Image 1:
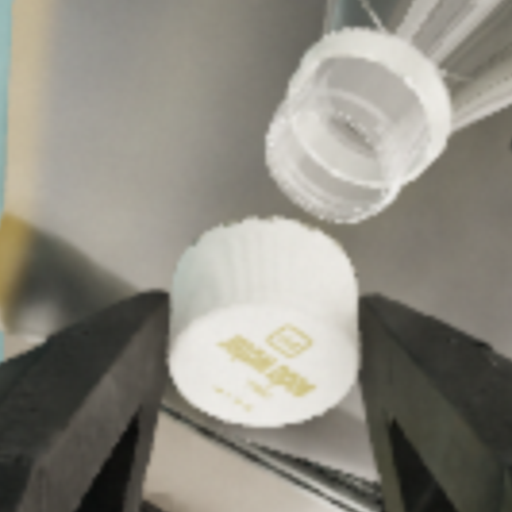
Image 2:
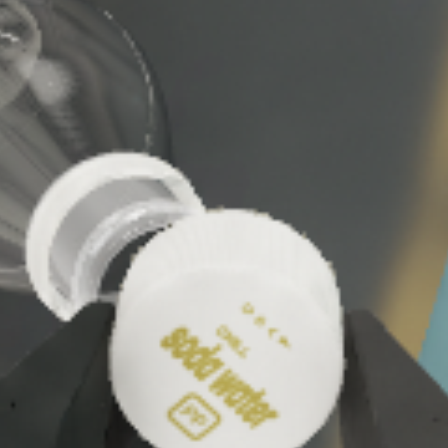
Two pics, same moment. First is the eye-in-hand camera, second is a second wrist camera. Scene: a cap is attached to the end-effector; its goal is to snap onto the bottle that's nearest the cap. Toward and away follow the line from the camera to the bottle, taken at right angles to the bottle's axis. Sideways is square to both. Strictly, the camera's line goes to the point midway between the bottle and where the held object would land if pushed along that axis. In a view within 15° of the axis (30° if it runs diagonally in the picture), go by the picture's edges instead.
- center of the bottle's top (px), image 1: x=326, y=166
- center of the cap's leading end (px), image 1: x=264, y=286
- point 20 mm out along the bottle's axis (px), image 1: x=277, y=233
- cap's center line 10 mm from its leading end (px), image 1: x=264, y=330
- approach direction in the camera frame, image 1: [0.44, -0.62, 0.65]
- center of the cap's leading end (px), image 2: x=229, y=310
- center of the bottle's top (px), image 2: x=163, y=292
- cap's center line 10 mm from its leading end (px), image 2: x=227, y=344
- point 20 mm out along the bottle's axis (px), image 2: x=214, y=346
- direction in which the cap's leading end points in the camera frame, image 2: [0.02, -0.33, 0.94]
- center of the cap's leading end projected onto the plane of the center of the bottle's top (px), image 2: x=163, y=246
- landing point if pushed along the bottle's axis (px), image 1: x=325, y=200
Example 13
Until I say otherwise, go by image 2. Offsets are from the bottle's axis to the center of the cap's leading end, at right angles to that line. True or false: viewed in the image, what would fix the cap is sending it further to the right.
False
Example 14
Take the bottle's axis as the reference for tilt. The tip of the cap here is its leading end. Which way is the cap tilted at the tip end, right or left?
Right
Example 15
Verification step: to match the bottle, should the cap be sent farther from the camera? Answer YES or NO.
YES
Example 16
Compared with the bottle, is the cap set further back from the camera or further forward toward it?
Further forward
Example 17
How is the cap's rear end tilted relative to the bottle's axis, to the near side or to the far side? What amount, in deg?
17° to the near side
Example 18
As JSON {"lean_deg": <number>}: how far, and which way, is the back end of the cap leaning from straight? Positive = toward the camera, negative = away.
{"lean_deg": 17}
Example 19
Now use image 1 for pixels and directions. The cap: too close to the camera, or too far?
Too far
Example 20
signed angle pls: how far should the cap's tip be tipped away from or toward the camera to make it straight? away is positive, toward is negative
-12°
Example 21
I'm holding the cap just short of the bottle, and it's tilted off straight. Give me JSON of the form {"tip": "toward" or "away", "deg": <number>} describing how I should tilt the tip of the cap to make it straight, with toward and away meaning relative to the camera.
{"tip": "toward", "deg": 12}
